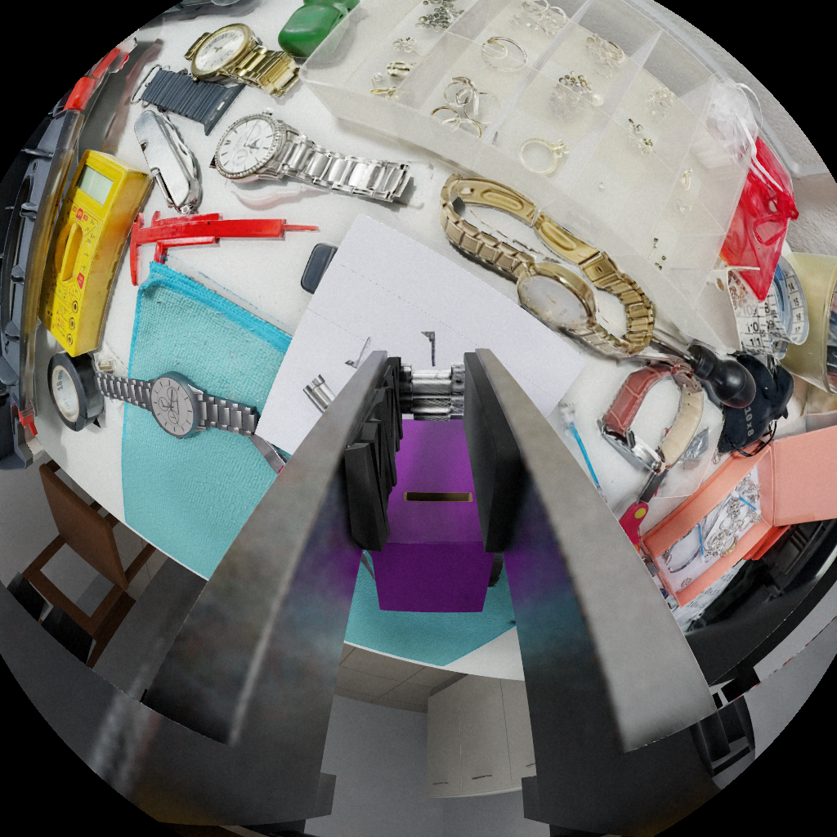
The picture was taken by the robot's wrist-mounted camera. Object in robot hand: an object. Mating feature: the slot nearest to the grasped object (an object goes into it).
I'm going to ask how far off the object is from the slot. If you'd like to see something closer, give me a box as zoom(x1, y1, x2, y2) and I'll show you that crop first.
zoom(330, 320, 570, 560)
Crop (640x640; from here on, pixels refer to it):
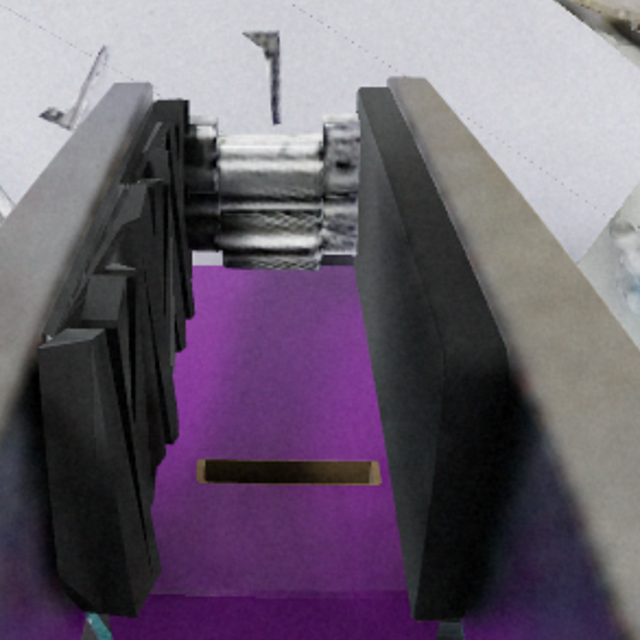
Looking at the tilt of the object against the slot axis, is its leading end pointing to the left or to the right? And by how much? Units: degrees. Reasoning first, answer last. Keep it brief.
Leading end at [272, 266]
10 mm back along its center line: [271, 175]
If it were straight, that would be at [273, 171]
The difference has a component of 1.6 px to the left
At about 10.47 px/mm, that's 1.6 / 10.47 = 0.2 mm
Its back end leans asin(0.2 / 10) = 1° that way, so its leading end points to the right
=> right, 1°
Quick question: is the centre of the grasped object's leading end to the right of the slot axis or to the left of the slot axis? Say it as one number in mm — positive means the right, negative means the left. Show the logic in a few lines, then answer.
Leading end at [272, 266], slot at [288, 472]
Gap along the axis ≈ 24.0 mm
Pushed straight in, it lands at [269, 462]
Its miss has a component of 18.7 px to the left
Scale that way ≈ 8.96 px/mm
Offset = 18.7 / 8.96 = 2.1 mm
=> -2.1
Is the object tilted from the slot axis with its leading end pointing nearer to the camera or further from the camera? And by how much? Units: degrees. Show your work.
If it were straight, the object would be seen about 67° from end-on
It's seen about 61° from end-on
Its back end leans 67 - 61 = 6° nearer to the camera, so its leading end points further from the camera
=> further, 6°
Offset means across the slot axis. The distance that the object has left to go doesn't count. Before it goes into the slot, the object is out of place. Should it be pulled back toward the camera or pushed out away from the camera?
Pulled back
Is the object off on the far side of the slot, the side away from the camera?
Yes
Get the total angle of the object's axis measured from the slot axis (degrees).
6°
